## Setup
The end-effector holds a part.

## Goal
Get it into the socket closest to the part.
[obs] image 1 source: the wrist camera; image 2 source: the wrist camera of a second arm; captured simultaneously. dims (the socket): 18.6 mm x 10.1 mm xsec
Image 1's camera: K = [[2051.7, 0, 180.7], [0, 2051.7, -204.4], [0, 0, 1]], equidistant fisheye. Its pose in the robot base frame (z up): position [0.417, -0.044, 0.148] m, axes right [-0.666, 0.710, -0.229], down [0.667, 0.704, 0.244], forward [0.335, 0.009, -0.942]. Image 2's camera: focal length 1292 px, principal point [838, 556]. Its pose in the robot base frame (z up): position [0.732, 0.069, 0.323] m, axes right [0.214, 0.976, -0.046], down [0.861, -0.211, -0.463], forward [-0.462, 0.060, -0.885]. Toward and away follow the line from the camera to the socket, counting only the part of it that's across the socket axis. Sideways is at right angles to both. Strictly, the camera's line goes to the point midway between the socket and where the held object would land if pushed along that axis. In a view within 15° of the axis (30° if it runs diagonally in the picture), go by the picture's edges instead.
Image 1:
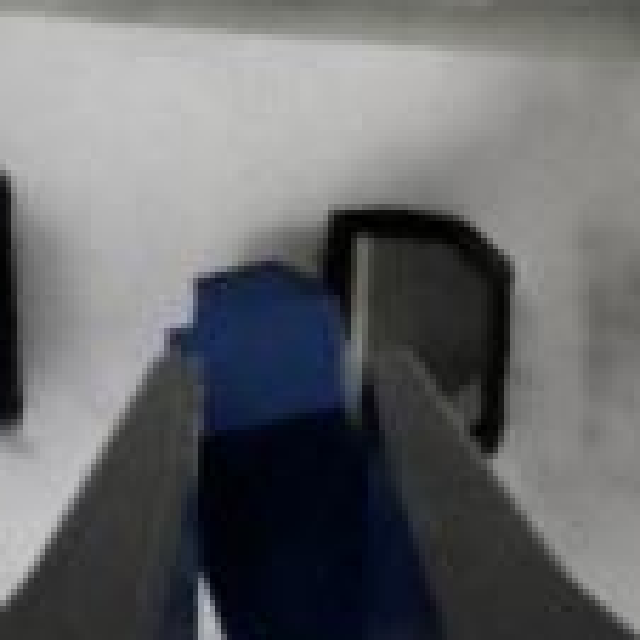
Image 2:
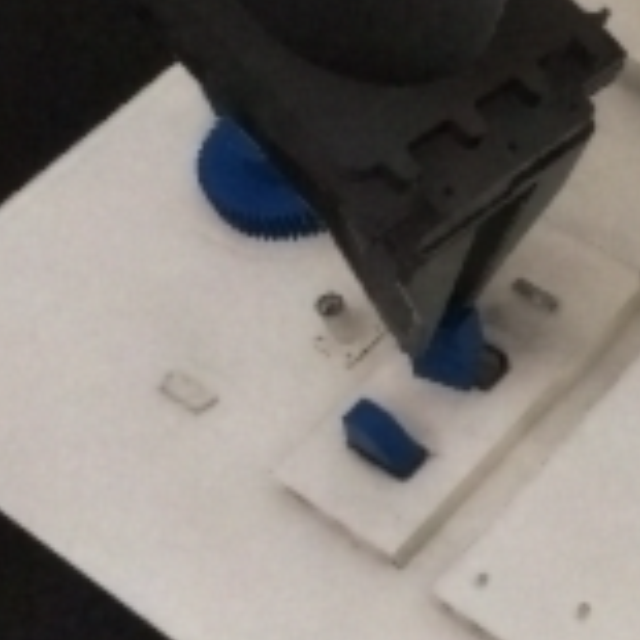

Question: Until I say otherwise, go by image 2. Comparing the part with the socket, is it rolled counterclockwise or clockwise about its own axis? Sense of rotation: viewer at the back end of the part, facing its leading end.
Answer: counterclockwise
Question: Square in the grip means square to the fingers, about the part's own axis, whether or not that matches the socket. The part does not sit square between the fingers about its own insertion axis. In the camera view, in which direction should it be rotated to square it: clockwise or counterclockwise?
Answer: Clockwise
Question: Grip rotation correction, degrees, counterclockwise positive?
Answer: -15°
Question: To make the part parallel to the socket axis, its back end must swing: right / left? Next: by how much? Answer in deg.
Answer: 10° left
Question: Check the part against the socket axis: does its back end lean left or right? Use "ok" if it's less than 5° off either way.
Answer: right
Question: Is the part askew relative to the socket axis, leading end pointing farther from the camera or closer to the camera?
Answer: closer
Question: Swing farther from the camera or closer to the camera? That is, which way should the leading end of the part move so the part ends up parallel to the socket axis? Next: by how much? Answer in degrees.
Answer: 6° farther
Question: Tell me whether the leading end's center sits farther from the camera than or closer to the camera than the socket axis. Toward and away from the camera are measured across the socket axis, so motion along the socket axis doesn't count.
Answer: closer
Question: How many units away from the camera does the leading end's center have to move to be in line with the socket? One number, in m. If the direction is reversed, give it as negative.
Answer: 0.004
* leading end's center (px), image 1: [285, 365]
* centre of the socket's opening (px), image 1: [417, 351]
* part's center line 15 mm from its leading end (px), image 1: [289, 475]
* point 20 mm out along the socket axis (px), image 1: [377, 498]
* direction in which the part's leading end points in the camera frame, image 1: [0.03, -0.24, 0.97]
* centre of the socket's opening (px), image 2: [473, 359]
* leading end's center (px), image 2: [449, 374]
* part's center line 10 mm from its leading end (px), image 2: [442, 348]
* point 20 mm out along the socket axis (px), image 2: [452, 316]
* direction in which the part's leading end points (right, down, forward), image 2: [-0.06, 0.61, 0.79]
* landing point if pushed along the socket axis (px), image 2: [453, 381]
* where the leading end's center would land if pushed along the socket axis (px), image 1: [294, 341]
